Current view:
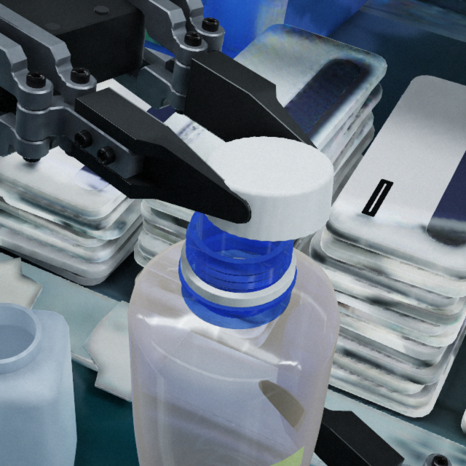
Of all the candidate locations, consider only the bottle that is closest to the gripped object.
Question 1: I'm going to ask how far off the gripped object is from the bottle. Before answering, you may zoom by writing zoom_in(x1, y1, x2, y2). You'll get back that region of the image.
zoom_in(130, 120, 380, 370)
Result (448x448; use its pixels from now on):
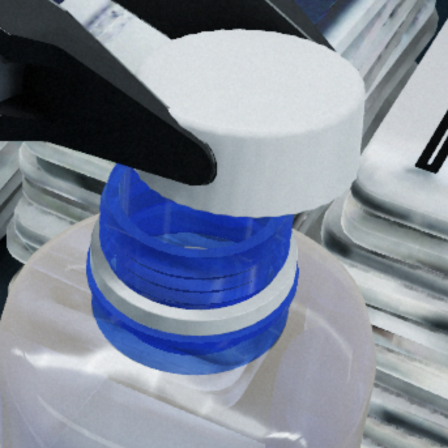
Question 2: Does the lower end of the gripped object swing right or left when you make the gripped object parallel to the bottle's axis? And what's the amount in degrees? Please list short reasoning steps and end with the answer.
Lower end at (244,160)
10 mm back along its center line: (248,105)
If it were straight, that would be at (249,112)
The difference has a component of 2.0 px left
At about 6.3 px/mm, that's 2.0 / 6.3 = 0.3 mm
Its top leans asin(0.3 / 10) = 2° that way, so its lower end points right
Answer: 2° left
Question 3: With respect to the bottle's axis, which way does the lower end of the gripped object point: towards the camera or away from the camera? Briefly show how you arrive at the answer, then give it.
If it were straight, the gripped object would be seen about 49° from end-on
It's seen about 61° from end-on
Its top leans 61 - 49 = 12° away from the camera, so its lower end points towards the camera
Answer: towards
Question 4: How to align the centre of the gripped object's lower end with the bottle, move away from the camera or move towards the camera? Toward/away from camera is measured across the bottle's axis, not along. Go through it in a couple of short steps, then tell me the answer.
Lower end at (244,160), bottle at (198,192)
Gap along the axis ≈ 5.9 mm
Pushed straight on, it lands at (241,186)
Its miss has a component of 9.3 px away from the camera
Scale that way ≈ 4.1 px/mm
Offset = 9.3 / 4.1 = 2.3 mm
Answer: towards
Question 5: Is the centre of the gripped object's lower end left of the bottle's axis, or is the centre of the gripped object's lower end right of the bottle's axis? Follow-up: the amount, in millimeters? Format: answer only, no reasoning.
7.0 mm right
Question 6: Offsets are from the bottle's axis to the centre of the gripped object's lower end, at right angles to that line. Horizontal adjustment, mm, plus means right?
-7.0 mm
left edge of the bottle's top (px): (105,183)
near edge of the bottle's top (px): (191,256)
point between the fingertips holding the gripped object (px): (288,135)
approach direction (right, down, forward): [-0.06, 0.73, 0.68]
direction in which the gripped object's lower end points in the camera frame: [-0.04, 0.86, 0.51]
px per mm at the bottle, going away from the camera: 4.1
